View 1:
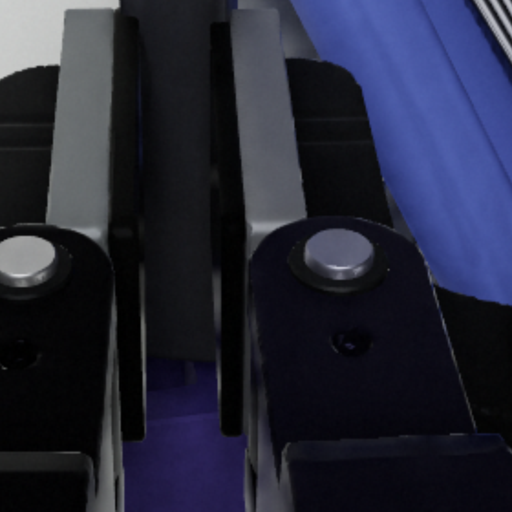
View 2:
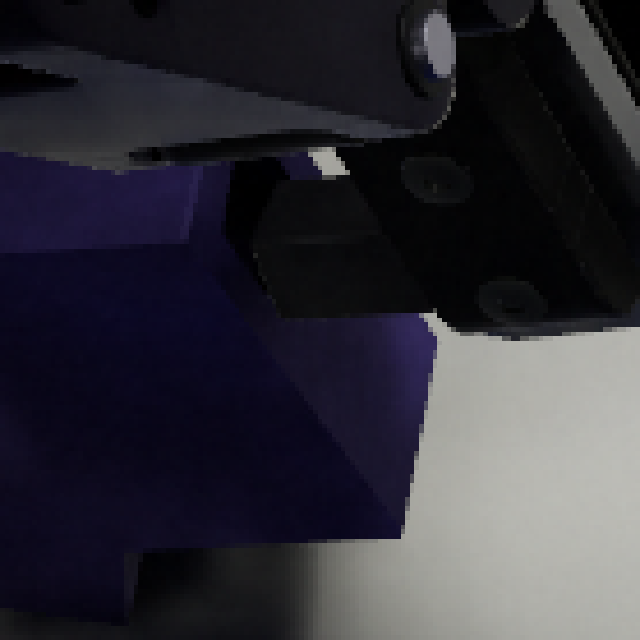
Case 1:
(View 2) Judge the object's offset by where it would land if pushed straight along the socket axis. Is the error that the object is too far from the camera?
No

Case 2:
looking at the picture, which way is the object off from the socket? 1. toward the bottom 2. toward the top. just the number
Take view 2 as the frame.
1

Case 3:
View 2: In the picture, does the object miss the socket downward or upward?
It misses downward in the picture.

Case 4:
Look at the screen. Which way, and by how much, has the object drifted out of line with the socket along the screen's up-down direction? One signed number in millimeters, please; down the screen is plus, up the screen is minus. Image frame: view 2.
+4 mm

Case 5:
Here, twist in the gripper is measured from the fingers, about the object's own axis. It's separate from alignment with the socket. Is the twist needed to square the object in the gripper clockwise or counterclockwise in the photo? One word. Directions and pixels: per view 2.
counterclockwise

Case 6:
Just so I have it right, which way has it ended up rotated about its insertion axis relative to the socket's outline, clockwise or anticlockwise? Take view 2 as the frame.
Clockwise

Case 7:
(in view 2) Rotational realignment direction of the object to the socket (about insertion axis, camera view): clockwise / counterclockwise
counterclockwise
